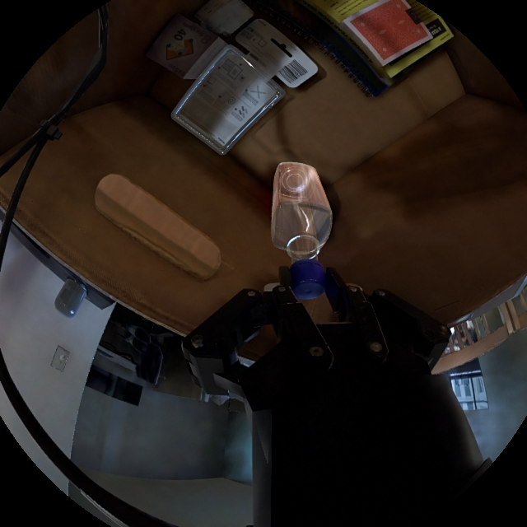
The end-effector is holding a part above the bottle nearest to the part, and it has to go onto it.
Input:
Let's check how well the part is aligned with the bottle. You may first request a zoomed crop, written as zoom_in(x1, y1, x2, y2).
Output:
zoom_in(260, 220, 360, 320)
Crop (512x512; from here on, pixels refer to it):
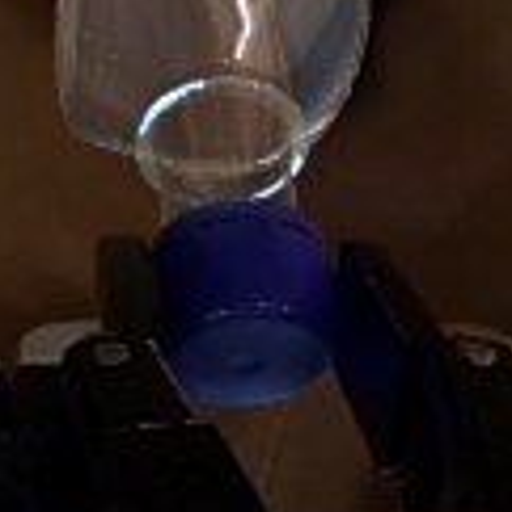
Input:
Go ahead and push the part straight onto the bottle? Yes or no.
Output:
No. Swing the part's rear end 4° nearer to the camera, pivoting on its leading end. Then slide it straight on.
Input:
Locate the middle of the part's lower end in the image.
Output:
[235, 253]
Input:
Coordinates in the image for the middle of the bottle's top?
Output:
[229, 219]
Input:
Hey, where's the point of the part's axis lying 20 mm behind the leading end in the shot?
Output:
[245, 354]
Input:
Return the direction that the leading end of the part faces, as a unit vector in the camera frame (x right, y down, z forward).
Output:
[0.04, -0.77, 0.64]
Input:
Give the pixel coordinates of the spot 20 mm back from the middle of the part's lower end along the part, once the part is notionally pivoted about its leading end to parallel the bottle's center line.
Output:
[244, 350]
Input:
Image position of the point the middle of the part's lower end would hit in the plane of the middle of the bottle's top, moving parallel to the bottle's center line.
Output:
[231, 218]
